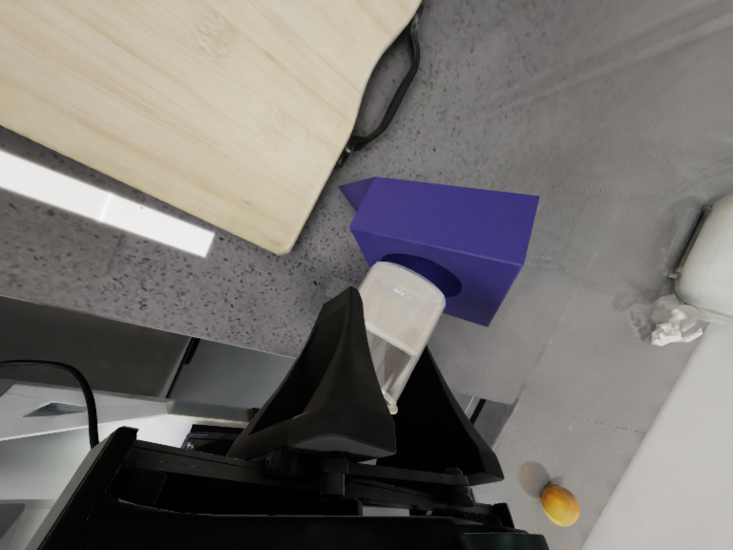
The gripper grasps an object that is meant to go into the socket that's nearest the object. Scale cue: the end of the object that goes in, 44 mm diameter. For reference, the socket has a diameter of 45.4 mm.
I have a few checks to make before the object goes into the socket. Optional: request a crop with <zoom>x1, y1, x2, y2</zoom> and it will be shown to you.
<zoom>340, 230, 520, 410</zoom>
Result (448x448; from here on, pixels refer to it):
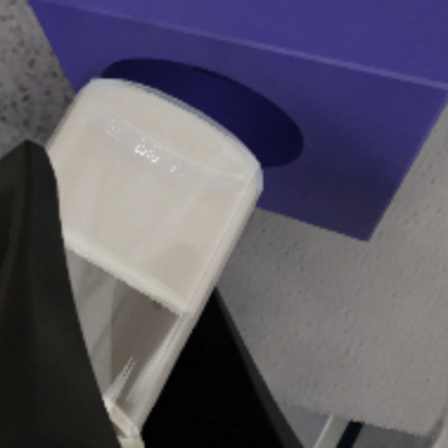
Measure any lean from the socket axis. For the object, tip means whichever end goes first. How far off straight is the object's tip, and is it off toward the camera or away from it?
6.8°, toward the camera
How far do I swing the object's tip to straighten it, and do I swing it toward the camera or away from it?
6.8°, away from the camera
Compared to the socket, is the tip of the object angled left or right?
Right.
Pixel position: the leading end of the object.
[176, 124]
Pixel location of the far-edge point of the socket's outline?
[182, 150]
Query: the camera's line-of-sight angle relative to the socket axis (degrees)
66.9
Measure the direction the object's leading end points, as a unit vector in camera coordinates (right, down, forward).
[0.50, -0.84, 0.19]
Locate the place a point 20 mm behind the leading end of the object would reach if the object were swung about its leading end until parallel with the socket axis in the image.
[143, 208]
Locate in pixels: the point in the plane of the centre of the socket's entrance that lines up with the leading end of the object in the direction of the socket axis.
[181, 113]
